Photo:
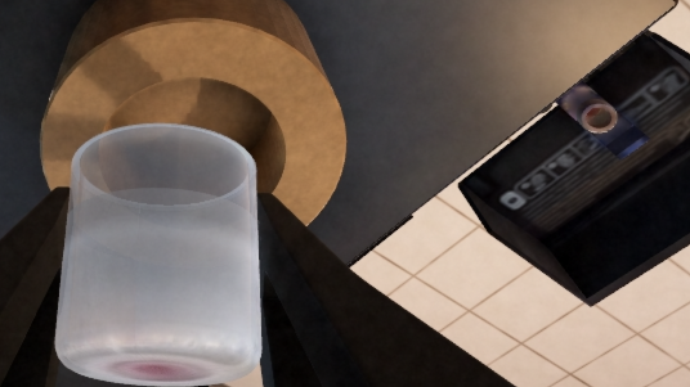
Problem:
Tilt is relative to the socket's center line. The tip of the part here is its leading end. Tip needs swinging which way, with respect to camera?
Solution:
Away from the camera.

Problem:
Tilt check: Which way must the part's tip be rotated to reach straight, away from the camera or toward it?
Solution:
The tip must be rotated 25° away from the camera.

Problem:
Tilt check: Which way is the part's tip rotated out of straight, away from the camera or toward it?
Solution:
The tip is rotated 25° toward the camera.

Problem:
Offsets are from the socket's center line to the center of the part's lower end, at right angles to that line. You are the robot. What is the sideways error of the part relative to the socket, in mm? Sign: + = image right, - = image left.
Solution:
-6 mm

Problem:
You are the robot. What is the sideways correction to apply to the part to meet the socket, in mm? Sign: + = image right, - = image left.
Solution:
+6 mm

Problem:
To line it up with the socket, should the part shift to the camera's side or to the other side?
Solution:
the other side

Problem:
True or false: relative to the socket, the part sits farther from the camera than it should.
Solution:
False

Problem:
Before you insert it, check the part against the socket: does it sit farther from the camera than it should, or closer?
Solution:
Closer
